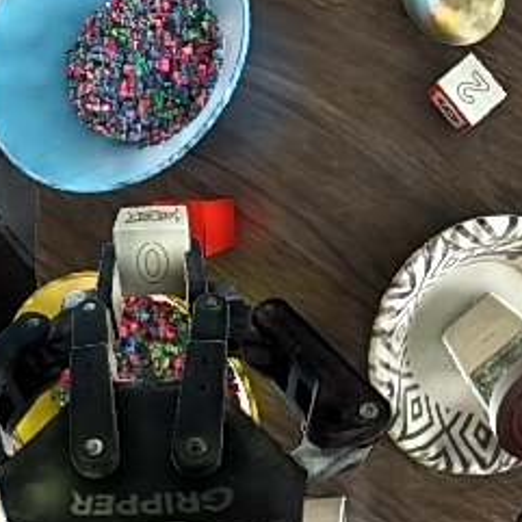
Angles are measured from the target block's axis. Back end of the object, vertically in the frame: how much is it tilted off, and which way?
20°, down
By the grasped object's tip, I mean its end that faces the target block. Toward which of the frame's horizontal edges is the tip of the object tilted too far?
Toward the top edge
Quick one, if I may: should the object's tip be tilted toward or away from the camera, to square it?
Toward
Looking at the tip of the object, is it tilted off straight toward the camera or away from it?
Away
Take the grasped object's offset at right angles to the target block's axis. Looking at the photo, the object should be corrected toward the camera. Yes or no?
Yes
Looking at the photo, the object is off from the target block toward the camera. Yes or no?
No
